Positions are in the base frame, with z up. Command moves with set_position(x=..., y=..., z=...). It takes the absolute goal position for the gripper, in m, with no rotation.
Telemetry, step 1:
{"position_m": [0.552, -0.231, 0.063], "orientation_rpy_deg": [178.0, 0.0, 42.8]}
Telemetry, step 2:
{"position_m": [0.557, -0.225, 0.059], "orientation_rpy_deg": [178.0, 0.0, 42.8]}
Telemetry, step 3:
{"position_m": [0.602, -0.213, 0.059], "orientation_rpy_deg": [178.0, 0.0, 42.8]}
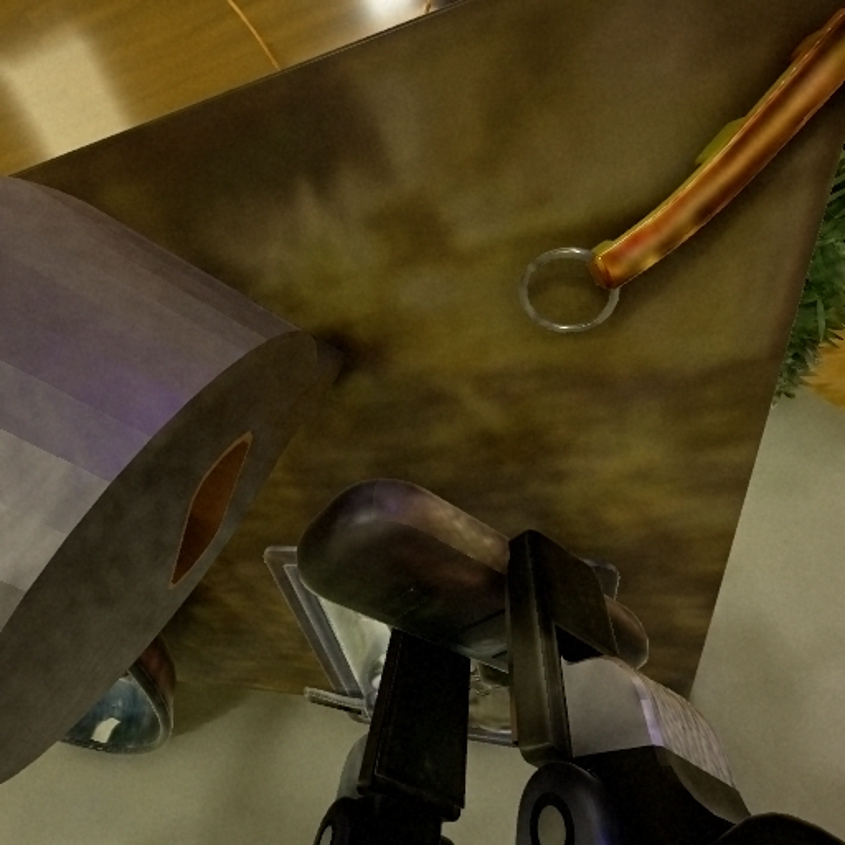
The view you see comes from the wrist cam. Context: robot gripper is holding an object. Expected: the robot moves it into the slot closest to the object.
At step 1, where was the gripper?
[0.552, -0.231, 0.063]
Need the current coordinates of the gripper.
[0.602, -0.213, 0.059]
